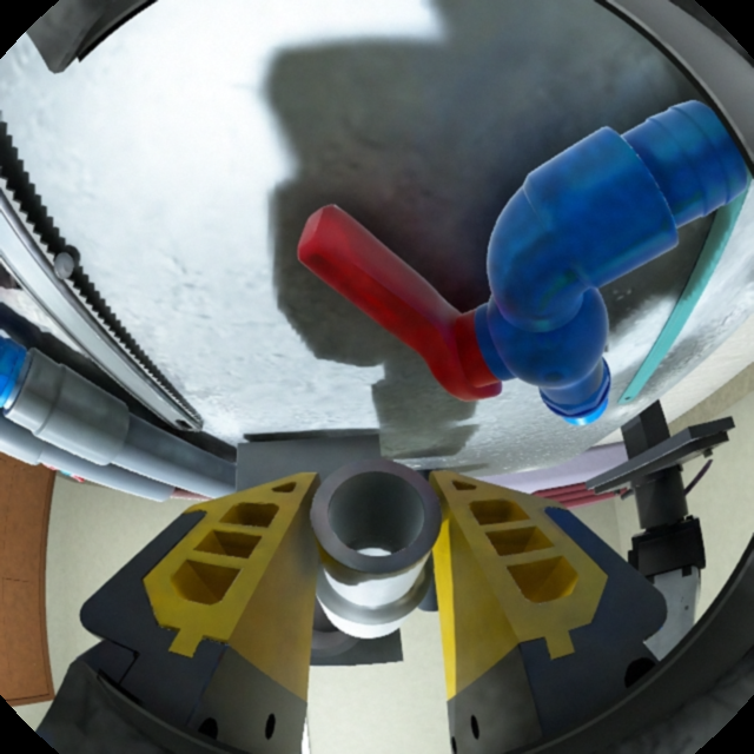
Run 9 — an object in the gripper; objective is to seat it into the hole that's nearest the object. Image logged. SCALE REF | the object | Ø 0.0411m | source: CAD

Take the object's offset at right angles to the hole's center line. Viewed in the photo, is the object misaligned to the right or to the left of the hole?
Right
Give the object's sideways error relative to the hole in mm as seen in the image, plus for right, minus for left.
+25 mm
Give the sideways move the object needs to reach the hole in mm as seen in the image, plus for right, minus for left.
-25 mm
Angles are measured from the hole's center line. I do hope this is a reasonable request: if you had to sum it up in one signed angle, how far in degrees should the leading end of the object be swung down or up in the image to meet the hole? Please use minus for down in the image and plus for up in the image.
+22°
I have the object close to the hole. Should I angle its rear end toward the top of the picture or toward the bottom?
Bottom
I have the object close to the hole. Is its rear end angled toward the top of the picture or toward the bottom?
Top
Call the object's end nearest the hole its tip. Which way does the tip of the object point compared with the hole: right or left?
Left
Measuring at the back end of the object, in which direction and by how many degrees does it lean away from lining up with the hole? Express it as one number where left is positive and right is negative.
-2°
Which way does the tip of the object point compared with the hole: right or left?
Left
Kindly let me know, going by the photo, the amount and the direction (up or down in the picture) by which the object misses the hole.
Up, 10 mm
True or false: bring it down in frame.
True
